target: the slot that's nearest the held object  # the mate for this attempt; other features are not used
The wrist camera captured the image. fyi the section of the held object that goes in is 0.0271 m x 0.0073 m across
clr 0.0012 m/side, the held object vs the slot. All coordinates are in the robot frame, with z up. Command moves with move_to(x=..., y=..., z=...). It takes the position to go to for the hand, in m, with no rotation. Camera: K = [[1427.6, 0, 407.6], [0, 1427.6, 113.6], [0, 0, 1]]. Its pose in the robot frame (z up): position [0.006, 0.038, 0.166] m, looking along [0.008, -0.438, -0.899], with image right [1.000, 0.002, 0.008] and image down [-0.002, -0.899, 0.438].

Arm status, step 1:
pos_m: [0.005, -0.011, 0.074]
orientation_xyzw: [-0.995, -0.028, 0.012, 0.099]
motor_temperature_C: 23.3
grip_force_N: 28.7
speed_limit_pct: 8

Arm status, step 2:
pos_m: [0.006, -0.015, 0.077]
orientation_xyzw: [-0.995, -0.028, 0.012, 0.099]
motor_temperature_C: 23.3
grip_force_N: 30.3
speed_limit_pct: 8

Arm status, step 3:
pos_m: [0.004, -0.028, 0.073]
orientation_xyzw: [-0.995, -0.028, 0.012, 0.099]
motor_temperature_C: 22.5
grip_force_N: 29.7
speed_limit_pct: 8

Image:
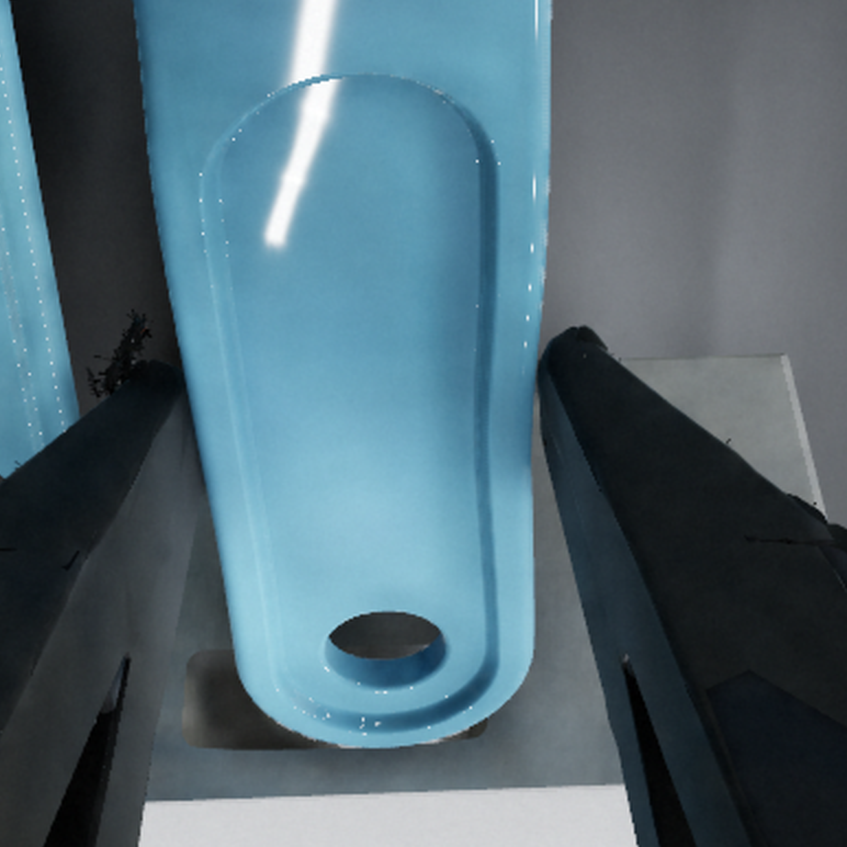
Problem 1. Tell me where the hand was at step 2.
[0.006, -0.015, 0.077]
